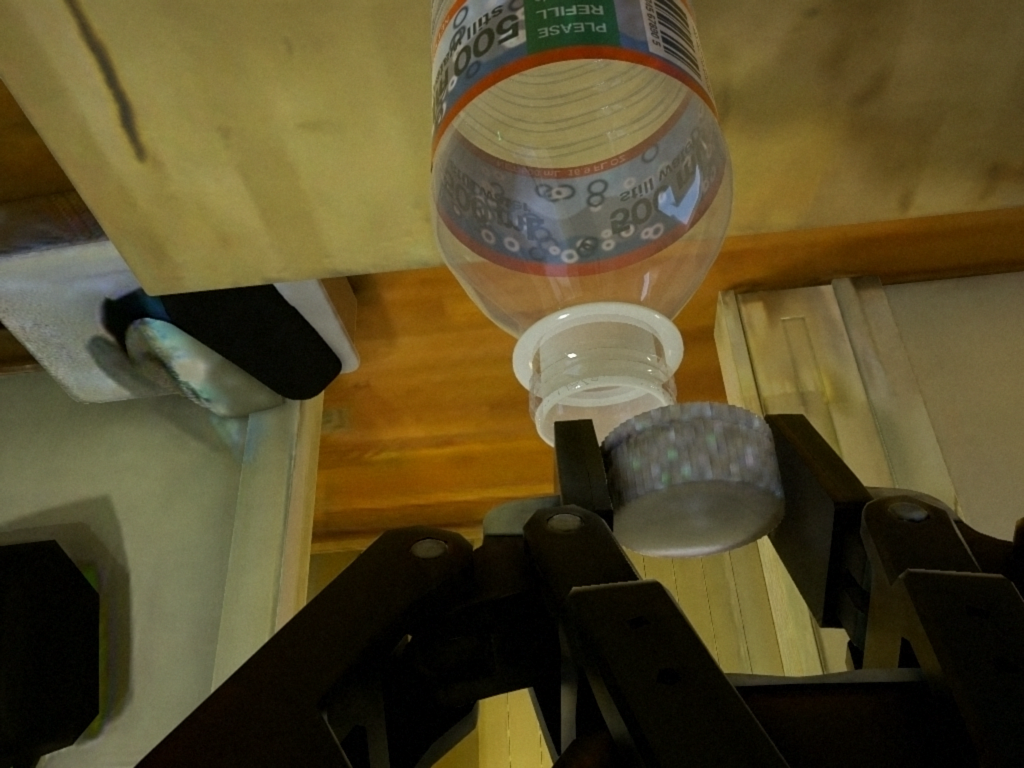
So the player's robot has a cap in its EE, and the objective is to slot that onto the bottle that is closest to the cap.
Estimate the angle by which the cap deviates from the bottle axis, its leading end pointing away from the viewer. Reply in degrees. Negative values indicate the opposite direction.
0
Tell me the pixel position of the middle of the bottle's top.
(605, 421)
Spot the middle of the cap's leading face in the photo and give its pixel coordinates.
(683, 447)
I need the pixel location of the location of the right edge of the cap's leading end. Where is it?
(771, 436)
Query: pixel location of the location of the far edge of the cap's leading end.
(686, 488)
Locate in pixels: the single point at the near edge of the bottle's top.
(597, 382)
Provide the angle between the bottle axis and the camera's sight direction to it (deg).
58°
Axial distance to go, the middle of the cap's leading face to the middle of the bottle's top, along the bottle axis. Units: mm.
6 mm
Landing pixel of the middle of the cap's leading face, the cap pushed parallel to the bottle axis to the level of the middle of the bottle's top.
(678, 418)
